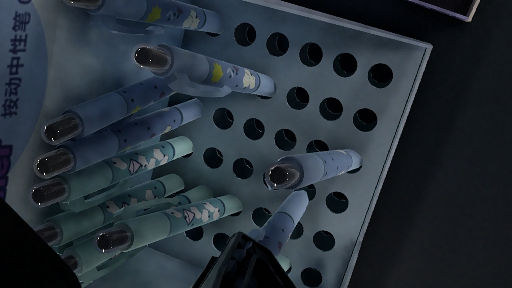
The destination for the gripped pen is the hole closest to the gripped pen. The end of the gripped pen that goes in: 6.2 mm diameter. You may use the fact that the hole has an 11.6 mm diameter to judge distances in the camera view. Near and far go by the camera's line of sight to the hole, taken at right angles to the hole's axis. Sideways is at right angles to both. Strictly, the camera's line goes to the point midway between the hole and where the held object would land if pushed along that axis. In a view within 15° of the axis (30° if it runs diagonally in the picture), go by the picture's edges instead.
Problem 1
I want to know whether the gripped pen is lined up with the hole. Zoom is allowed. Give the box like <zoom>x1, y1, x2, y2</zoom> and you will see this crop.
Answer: <zoom>260, 140, 360, 240</zoom>
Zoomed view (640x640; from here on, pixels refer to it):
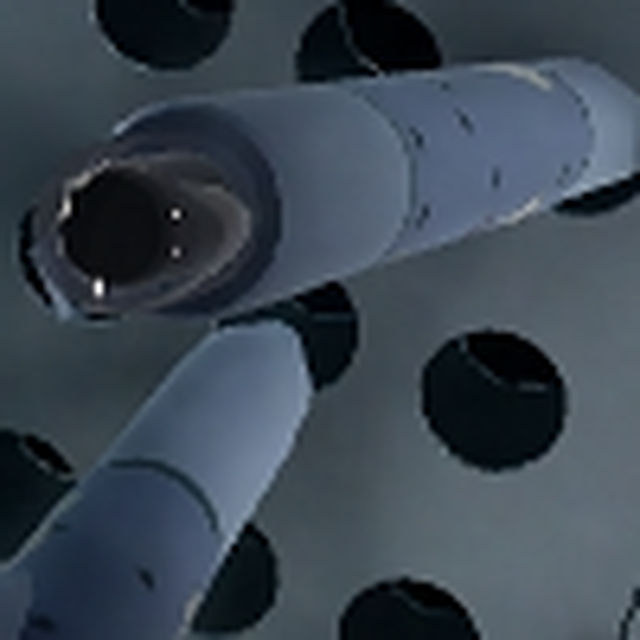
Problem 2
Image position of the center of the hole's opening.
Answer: [286, 327]
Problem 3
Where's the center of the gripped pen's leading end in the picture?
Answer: [283, 337]
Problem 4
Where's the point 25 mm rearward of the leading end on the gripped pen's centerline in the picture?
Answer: [219, 426]
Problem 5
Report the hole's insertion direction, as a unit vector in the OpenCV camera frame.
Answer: [0.28, -0.23, 0.93]
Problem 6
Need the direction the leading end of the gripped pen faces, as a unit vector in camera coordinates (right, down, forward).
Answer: [0.27, -0.17, 0.95]
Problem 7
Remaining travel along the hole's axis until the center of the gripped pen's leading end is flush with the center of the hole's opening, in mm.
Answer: 3 mm
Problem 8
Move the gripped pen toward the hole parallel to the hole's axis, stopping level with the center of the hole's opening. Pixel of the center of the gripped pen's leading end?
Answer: [290, 324]
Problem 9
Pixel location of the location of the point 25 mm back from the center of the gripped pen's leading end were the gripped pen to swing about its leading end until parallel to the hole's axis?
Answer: [215, 446]
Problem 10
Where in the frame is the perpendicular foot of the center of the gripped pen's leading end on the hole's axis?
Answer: [278, 339]
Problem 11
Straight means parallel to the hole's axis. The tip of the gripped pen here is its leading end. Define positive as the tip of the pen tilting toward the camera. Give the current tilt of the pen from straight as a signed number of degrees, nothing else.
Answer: -3.4
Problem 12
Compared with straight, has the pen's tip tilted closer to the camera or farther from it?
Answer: Farther from the camera.
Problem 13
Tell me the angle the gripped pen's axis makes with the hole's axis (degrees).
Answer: 3.7
